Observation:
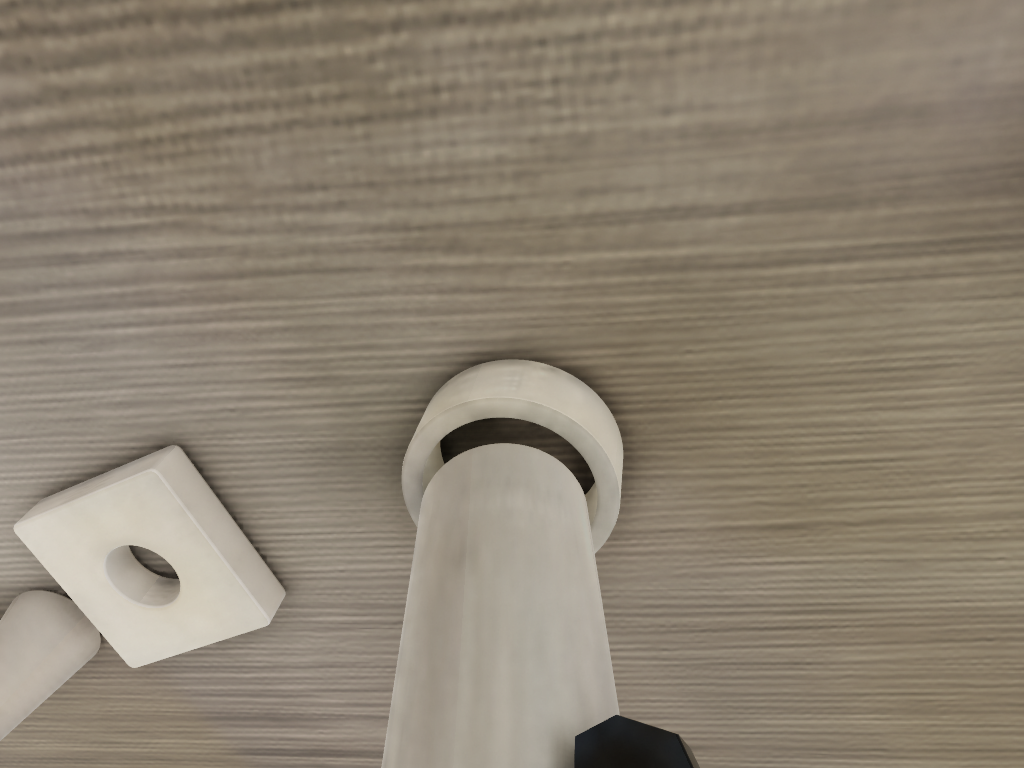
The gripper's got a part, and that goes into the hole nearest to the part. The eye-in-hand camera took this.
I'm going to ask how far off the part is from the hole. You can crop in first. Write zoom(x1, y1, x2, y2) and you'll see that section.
zoom(190, 238, 720, 768)
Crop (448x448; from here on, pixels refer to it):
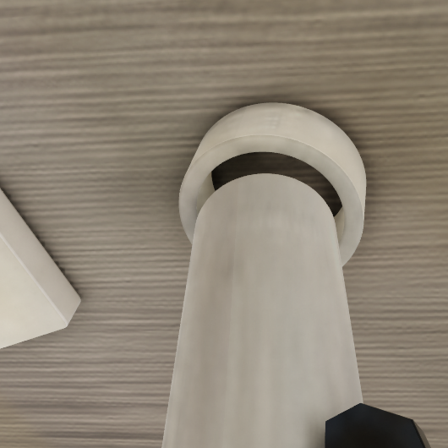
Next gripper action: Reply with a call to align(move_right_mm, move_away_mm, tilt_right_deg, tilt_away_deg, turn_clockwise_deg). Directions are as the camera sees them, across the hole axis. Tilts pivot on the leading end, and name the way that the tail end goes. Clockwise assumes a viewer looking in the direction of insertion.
align(-0.1, 1.6, -9, 4, 0)
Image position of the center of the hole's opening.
(269, 217)
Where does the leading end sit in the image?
(265, 232)
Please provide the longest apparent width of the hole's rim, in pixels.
149 px
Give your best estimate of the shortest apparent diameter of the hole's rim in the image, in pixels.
121 px
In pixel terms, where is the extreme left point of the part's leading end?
(196, 219)
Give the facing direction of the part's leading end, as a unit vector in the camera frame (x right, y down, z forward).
[-0.01, -0.44, 0.90]
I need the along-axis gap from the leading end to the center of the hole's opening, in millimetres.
7.4 mm
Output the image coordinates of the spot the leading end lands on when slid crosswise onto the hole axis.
(263, 237)
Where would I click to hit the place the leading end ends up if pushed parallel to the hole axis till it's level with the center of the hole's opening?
(270, 211)
